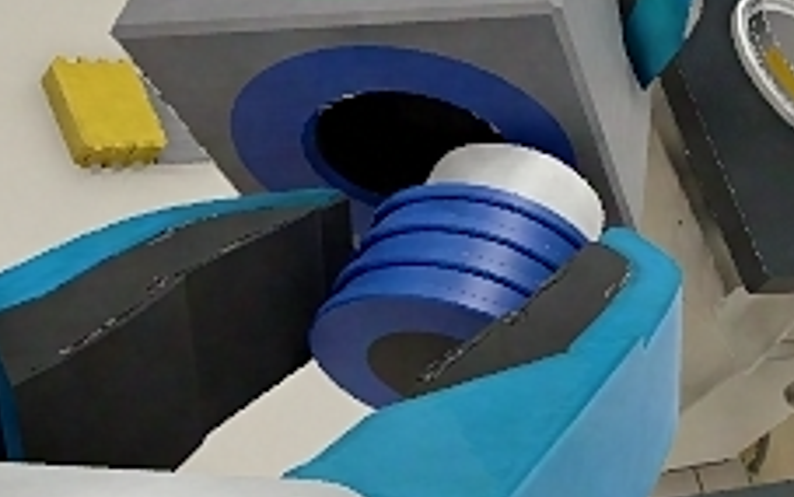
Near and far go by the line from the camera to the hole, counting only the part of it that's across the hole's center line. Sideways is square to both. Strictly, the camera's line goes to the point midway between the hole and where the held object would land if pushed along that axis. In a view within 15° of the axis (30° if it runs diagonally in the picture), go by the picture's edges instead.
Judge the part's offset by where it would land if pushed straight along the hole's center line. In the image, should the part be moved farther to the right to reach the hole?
No
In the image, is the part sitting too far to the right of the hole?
Yes
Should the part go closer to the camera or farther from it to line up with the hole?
Closer
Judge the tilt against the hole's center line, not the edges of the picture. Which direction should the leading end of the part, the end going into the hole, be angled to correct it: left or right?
left
